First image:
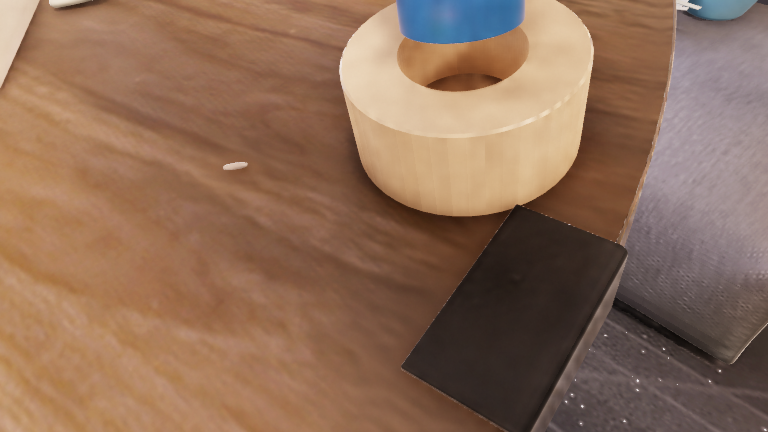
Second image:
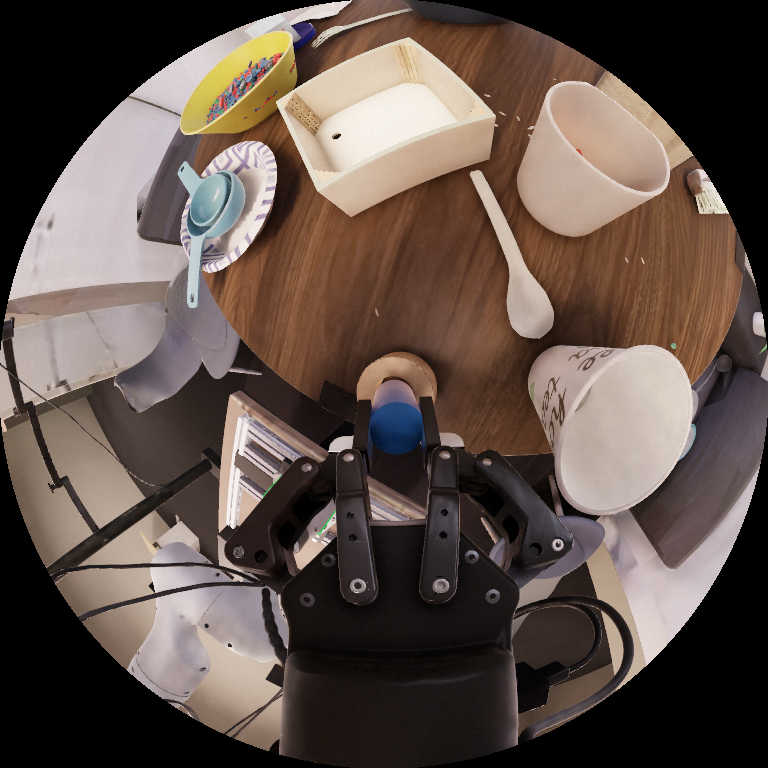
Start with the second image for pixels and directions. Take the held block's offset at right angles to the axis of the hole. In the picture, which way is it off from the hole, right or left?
right
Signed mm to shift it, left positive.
2 mm
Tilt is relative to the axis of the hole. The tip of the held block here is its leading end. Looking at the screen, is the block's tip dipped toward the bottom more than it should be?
Yes
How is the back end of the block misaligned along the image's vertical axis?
Tilted up
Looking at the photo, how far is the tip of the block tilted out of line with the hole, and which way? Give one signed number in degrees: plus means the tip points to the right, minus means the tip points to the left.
-15°
